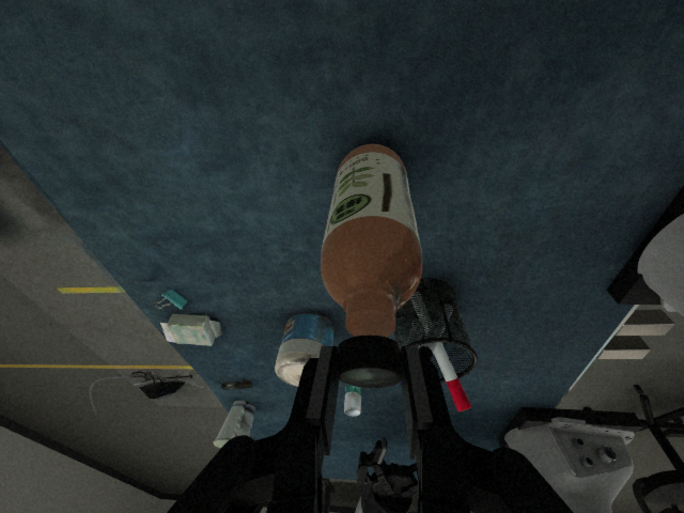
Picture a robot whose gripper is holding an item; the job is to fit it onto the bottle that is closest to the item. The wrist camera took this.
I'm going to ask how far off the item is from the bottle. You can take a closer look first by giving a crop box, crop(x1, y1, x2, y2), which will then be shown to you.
crop(310, 290, 430, 410)
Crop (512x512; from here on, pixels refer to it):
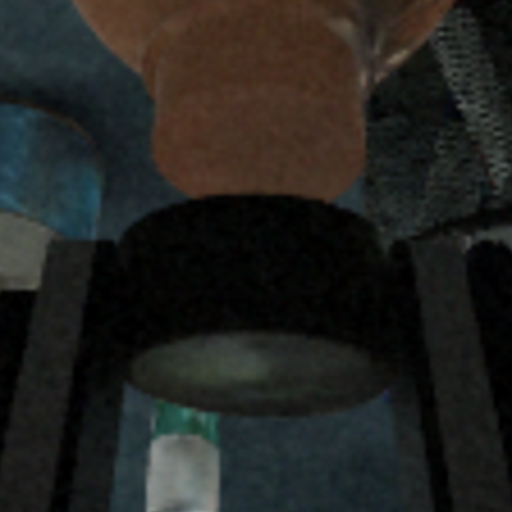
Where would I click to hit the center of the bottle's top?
[259, 154]
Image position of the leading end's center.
[253, 246]
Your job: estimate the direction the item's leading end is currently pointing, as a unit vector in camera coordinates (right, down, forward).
[0.08, -0.75, 0.66]
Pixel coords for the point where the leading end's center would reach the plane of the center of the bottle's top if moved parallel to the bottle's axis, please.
[254, 139]
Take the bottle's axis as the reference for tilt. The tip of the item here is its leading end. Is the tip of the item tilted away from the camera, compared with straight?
No
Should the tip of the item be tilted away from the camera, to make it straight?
Yes
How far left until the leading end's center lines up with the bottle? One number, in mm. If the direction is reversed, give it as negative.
-0.6
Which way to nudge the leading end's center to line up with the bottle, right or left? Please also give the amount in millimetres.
0.6 mm right
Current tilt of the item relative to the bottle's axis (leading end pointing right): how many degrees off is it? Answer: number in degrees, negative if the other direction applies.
0
